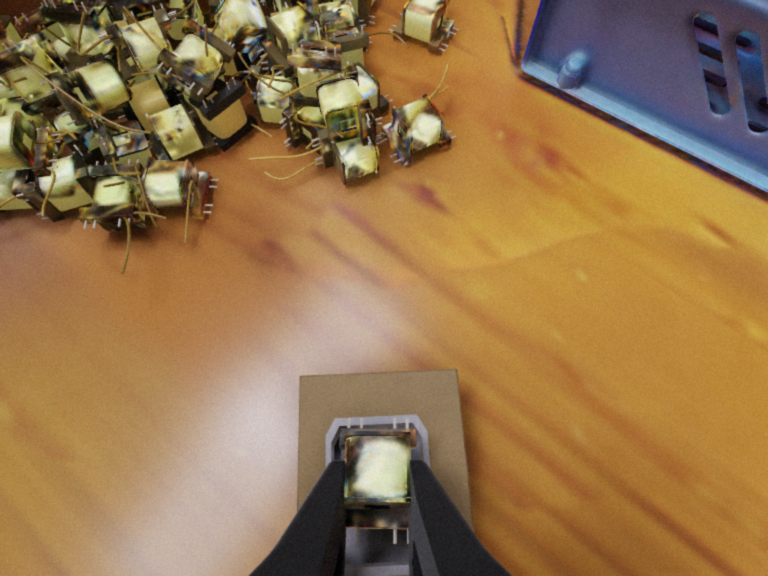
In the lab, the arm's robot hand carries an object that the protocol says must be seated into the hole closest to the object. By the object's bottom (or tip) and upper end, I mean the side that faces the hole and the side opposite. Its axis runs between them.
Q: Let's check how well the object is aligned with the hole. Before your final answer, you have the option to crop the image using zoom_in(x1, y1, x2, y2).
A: zoom_in(260, 286, 550, 576)
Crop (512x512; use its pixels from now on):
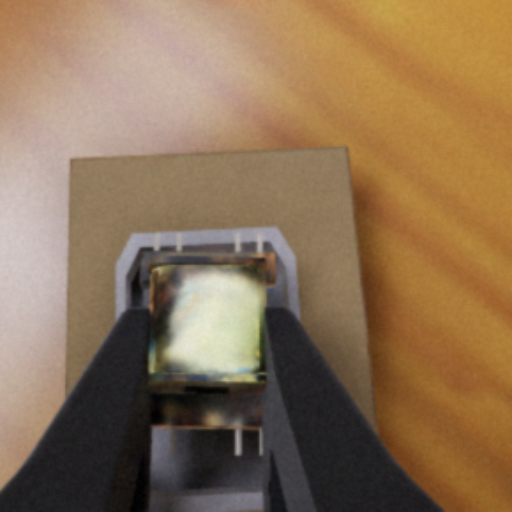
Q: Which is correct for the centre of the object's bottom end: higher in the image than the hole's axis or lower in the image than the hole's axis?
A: Higher
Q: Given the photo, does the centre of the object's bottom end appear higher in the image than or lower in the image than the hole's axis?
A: Higher
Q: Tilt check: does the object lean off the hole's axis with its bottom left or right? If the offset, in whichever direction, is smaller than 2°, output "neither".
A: neither
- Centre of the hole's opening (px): [209, 362]
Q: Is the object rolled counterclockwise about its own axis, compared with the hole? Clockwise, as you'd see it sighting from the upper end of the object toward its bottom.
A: No
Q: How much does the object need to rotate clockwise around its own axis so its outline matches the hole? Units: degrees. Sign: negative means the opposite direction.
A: -3
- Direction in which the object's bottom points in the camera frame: [-0.01, 0.51, 0.86]
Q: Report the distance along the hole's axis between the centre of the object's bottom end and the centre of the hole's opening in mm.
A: Unclear when looking along the axis: probably 3 to 17 mm. A side view would help.
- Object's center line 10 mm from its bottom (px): [207, 324]
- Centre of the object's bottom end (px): [207, 340]
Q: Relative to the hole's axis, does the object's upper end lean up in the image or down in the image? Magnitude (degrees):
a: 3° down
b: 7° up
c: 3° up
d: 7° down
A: b
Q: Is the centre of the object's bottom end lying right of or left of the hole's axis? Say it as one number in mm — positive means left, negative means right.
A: +0.3
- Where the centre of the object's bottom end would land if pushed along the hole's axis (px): [207, 343]
